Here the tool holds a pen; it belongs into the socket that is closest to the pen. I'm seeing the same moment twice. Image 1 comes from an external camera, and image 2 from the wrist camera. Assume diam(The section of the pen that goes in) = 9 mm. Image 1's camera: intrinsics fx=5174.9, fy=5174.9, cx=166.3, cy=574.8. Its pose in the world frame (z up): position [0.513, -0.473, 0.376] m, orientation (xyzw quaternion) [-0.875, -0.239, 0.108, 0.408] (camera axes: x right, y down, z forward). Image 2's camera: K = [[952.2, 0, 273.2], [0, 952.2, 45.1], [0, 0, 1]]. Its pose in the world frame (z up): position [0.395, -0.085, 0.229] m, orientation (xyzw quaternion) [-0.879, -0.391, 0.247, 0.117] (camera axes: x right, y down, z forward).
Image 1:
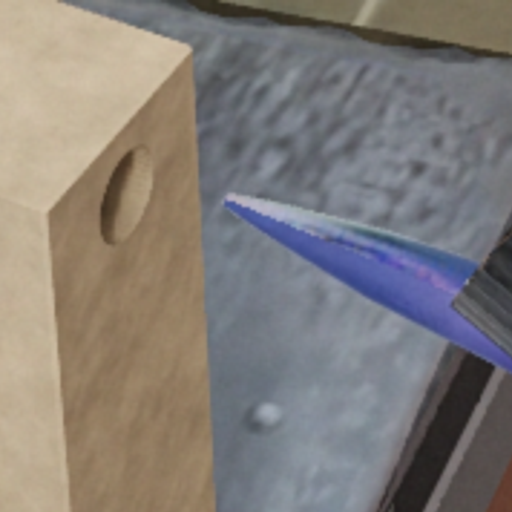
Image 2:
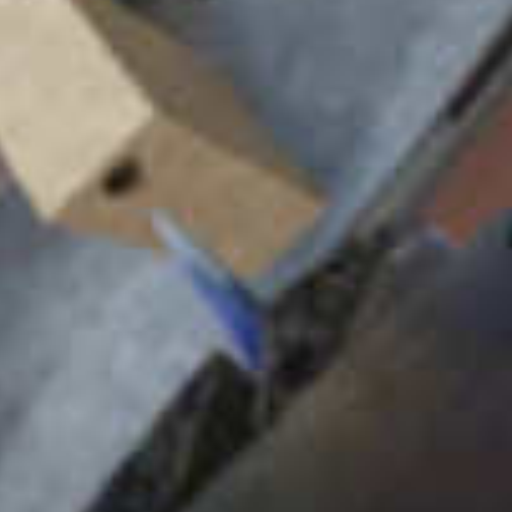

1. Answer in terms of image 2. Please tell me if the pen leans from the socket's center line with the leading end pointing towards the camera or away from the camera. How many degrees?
6 degrees towards
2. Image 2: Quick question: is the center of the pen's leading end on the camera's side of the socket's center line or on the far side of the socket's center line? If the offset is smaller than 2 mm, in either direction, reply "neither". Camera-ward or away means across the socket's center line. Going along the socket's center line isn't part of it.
Camera's side
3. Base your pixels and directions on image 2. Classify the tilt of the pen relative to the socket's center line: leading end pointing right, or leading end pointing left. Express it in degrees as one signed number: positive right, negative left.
-4
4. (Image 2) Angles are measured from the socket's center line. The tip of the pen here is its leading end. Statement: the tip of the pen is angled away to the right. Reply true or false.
false
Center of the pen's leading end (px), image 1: (225,199)
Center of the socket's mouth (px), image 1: (126,195)
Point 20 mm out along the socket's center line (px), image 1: (305,258)
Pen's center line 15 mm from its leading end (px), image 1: (362,257)
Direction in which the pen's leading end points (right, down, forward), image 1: [-0.88, -0.40, 0.27]
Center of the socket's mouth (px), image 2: (127,176)
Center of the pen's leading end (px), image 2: (153,209)
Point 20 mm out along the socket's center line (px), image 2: (184,256)
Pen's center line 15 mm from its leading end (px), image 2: (205,272)
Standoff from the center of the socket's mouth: 10.5 mm
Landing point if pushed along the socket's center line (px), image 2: (124,168)
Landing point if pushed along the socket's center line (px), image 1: (132,166)
